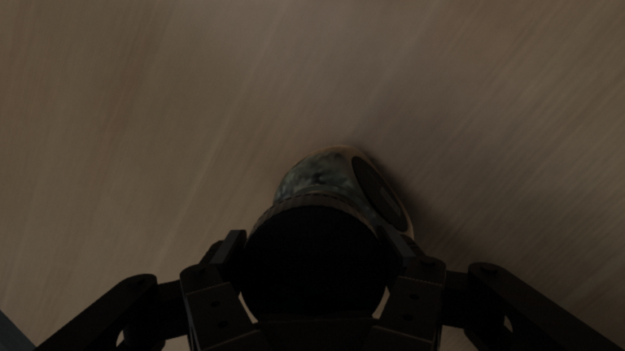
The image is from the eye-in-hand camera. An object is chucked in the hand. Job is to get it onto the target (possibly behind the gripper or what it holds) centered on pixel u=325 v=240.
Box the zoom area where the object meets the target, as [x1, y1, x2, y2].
[220, 141, 430, 351]
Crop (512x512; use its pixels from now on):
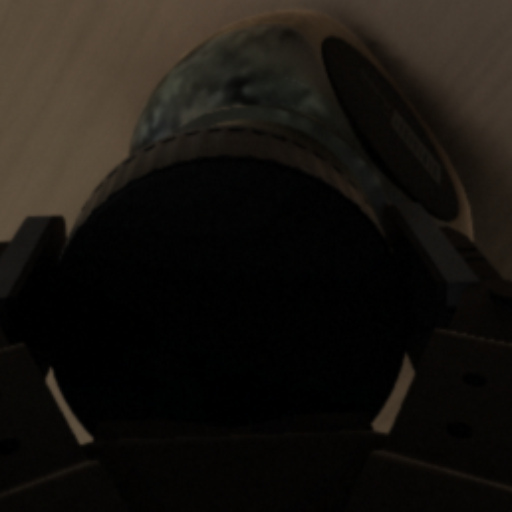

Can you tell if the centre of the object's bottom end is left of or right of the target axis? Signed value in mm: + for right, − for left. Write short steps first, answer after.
Leading end at [226, 281], target at [257, 241]
Gap along the axis ≈ 21.7 mm
Pushed straight on, it lands at [257, 240]
Its miss has a component of 0.7 px left
Scale that way ≈ 4.3 px/mm
Offset = 0.7 / 4.3 = 0.2 mm
=> -0.2

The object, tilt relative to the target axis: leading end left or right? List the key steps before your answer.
Leading end at [226, 281]
10 mm back along its center line: [227, 305]
If it were straight, that would be at [209, 304]
The difference has a component of 17.5 px right
At about 5.15 px/mm, that's 17.5 / 5.15 = 3.4 mm
Its tail end leans asin(3.4 / 10) = 20° that way, so its leading end points left
=> Left
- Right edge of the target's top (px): [399, 259]
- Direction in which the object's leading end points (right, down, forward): [-0.02, -0.18, 0.98]
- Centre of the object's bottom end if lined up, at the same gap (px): [227, 282]
